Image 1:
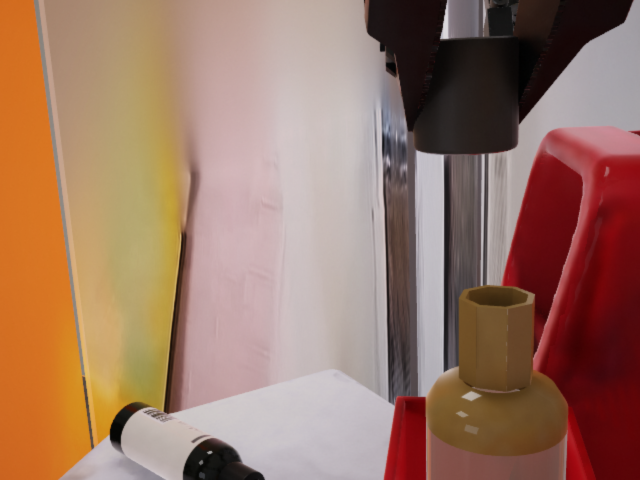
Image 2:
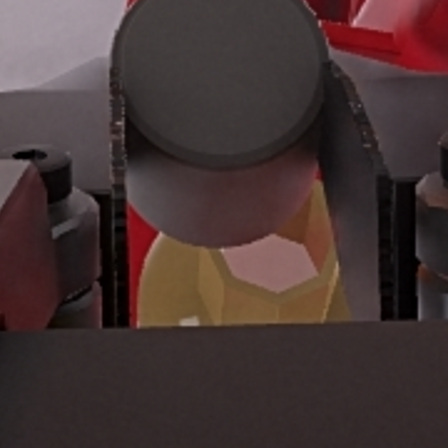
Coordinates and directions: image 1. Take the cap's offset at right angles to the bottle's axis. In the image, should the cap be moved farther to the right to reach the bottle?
Yes
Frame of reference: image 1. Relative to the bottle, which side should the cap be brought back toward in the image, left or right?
Right
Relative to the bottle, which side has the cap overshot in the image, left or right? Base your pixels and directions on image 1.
Left
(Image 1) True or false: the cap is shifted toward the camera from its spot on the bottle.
True
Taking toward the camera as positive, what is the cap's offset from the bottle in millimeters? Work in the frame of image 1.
5.1 mm
